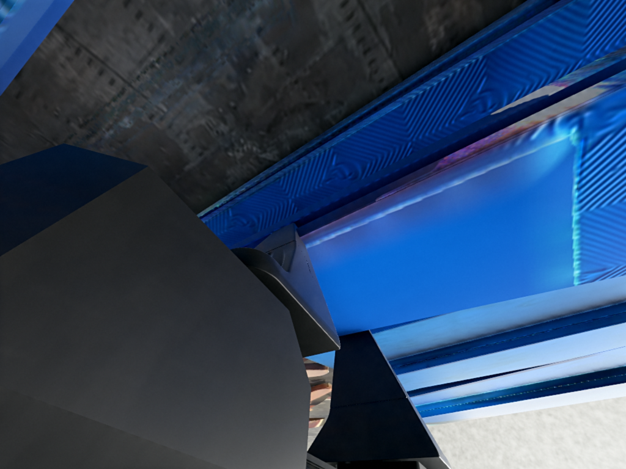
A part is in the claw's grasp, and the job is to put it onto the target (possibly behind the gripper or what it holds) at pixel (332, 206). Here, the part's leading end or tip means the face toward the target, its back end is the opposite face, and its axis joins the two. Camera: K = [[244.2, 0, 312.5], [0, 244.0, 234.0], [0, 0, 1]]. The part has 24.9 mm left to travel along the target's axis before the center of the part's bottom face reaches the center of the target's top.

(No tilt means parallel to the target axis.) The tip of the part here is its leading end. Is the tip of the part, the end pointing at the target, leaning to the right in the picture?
Yes
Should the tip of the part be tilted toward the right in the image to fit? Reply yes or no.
no
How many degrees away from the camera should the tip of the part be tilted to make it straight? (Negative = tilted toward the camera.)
-5°
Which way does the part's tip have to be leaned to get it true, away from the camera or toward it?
Toward
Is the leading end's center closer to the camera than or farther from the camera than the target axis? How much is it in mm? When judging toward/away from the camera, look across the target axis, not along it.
Farther, 20.2 mm
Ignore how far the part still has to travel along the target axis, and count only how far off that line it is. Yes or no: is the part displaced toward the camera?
No
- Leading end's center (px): (301, 263)
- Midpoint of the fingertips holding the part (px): (325, 275)
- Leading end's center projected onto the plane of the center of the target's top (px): (301, 234)
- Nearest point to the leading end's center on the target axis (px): (336, 235)
